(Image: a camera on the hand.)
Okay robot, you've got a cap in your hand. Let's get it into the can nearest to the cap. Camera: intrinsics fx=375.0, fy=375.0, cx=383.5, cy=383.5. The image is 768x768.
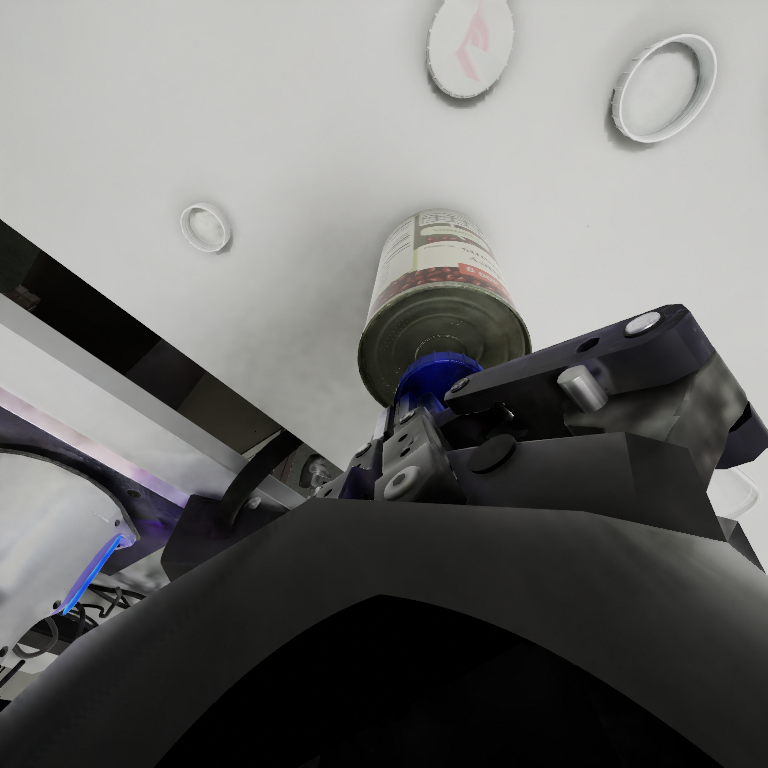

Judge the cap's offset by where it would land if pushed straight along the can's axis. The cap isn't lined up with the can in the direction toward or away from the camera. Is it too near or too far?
Too far
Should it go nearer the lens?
Yes
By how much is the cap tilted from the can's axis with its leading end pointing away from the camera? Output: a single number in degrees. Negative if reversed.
14
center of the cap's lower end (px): (444, 394)
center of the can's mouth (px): (442, 364)
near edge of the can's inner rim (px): (436, 287)
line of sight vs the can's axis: 36 degrees
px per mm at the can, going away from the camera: 1.8
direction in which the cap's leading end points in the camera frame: [0.11, -0.42, 0.90]
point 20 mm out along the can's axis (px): (444, 394)
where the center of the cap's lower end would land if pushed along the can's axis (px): (442, 372)
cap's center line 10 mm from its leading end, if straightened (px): (445, 411)
